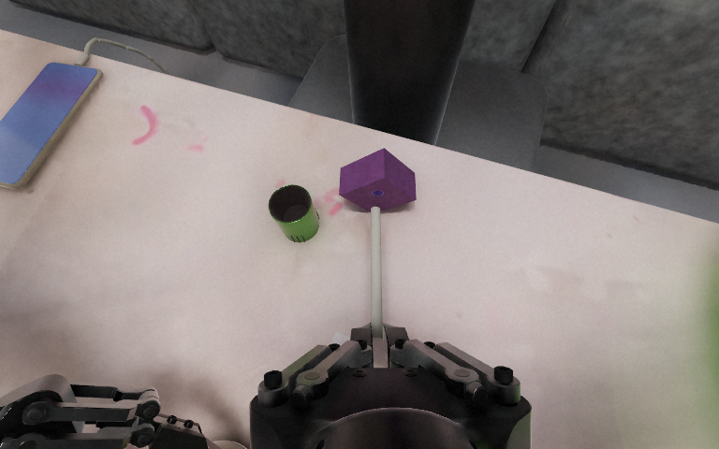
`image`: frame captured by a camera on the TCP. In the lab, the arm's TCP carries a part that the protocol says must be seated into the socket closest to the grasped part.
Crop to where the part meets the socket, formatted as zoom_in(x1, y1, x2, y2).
zoom_in(320, 160, 420, 260)
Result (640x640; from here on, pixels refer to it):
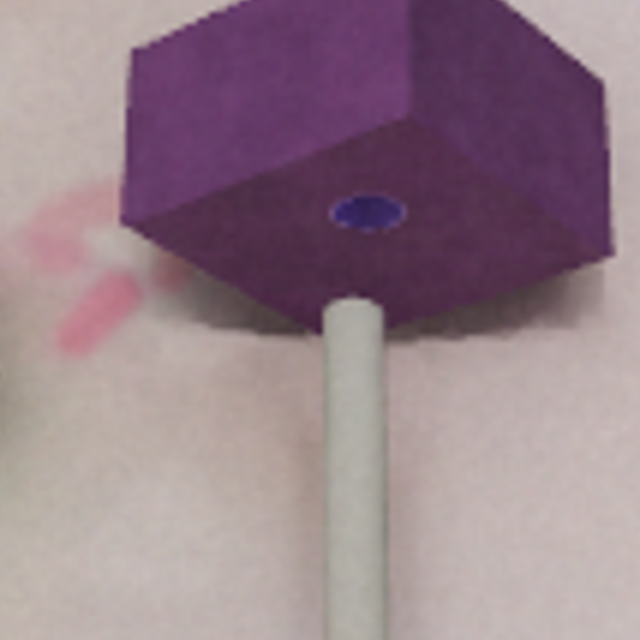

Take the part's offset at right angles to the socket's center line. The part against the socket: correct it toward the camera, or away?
toward the camera

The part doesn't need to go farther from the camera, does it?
No, it doesn't.

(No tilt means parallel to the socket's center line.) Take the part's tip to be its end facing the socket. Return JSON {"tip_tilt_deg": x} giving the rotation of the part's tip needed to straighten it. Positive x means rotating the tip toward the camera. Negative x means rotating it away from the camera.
{"tip_tilt_deg": 9}

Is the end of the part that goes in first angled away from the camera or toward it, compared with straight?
away

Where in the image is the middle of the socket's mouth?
[368, 212]

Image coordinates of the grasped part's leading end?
[353, 313]

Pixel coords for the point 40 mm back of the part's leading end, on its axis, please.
[356, 589]

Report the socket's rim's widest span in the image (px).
68 px

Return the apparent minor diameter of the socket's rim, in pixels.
33 px

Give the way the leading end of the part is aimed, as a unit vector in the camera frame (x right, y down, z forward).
[0.02, -0.84, 0.54]

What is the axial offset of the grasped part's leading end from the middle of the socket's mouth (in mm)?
13 mm

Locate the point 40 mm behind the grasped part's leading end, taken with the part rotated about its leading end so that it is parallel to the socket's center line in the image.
[351, 611]

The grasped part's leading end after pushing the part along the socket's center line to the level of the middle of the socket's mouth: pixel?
[354, 224]
